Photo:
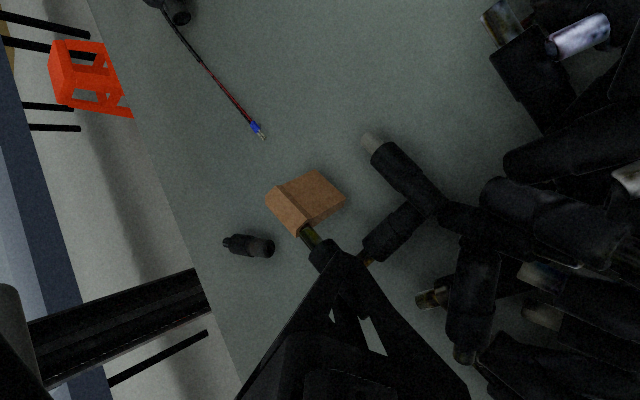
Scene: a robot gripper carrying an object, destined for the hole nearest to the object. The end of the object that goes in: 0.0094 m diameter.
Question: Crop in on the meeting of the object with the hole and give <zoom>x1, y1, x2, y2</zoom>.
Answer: <zoom>250, 180, 350, 280</zoom>
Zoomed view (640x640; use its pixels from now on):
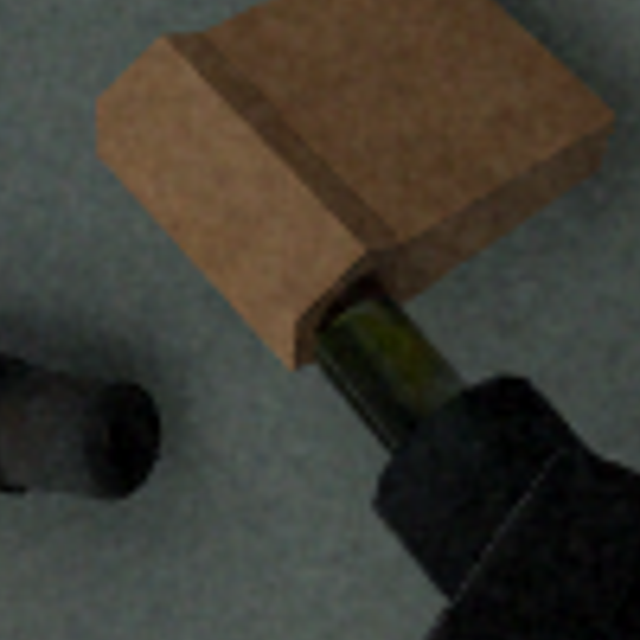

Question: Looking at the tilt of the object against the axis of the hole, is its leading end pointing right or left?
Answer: Right

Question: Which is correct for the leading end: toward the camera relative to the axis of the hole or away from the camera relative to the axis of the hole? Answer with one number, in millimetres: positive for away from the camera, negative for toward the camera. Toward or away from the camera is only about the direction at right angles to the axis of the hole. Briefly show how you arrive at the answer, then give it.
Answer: Leading end at (351, 328), hole at (357, 304)
Gap along the axis ≈ 2.3 mm
Pushed straight in, it lands at (335, 310)
Its miss has a component of 10.6 px toward the camera
Scale that way ≈ 4.19 px/mm
Offset = 10.6 / 4.19 = 2.5 mm
So: -2.5

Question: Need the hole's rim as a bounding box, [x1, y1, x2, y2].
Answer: [315, 264, 399, 343]

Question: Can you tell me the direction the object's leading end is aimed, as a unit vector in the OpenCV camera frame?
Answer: [-0.62, -0.66, 0.42]

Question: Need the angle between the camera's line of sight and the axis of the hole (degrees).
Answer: 68

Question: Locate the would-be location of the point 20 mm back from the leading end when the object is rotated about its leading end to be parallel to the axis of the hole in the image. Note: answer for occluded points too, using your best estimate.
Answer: (497, 485)
